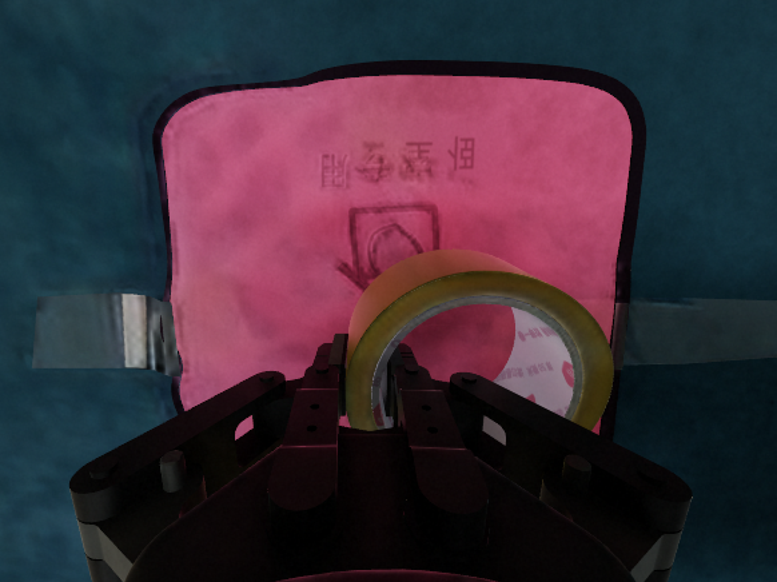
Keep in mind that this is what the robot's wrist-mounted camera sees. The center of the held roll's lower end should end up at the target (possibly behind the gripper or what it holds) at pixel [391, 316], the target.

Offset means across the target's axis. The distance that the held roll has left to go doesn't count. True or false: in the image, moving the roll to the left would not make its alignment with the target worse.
True

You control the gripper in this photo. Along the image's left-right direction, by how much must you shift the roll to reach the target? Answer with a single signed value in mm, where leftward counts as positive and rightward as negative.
+24.0 mm

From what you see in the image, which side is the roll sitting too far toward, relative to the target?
The right

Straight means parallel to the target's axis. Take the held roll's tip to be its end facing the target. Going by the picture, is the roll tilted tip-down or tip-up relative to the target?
tip-up

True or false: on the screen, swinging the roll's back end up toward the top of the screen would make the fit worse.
False

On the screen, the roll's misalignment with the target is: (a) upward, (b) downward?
(b) downward
